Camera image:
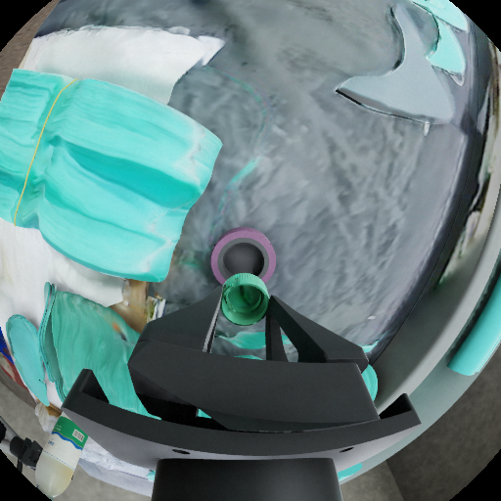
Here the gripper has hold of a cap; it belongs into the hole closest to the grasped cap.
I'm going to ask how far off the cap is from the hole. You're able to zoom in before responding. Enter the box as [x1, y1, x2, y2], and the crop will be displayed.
[200, 230, 300, 330]
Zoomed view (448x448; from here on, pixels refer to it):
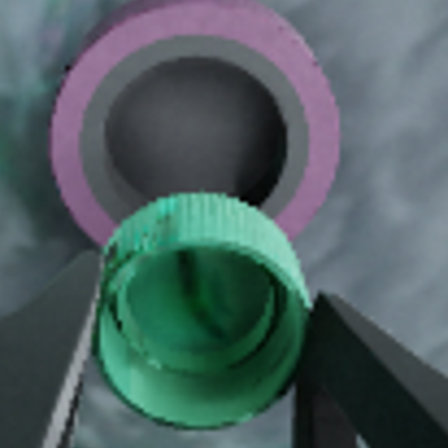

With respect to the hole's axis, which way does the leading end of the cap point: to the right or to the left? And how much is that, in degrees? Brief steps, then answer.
Leading end at (197, 286)
10 mm back along its center line: (199, 316)
If it were straight, that would be at (200, 319)
The difference has a component of 0.1 px to the left
At about 6.91 px/mm, that's 0.1 / 6.91 = 0.0 mm
Its tail end leans asin(0.0 / 10) = 0° that way
So: 0°

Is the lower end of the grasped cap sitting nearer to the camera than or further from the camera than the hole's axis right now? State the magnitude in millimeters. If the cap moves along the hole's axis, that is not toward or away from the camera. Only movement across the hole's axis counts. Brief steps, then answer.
Leading end at (197, 286), hole at (194, 147)
Gap along the axis ≈ 33.5 mm
Pushed straight in, it lands at (190, 198)
Its miss has a component of 50.2 px further from the camera
Scale that way ≈ 5.08 px/mm
Offset = 50.2 / 5.08 = 9.9 mm
So: Further, 9.9 mm

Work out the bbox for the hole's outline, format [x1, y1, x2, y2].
[101, 56, 287, 232]

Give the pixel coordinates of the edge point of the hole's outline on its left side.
(102, 155)

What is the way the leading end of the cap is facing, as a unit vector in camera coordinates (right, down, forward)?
[-0.06, -0.25, 0.97]

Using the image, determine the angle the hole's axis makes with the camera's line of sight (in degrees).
21°

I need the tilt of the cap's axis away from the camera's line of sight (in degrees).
26°
